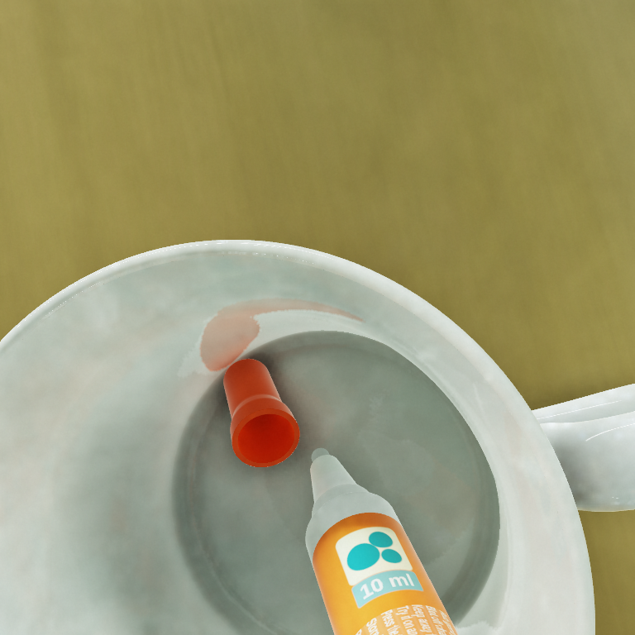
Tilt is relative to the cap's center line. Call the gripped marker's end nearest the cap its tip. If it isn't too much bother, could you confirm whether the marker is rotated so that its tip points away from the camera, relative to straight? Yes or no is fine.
Yes

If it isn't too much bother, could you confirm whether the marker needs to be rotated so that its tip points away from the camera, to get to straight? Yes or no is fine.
No

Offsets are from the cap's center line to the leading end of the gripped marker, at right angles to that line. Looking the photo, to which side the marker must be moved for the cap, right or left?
Left
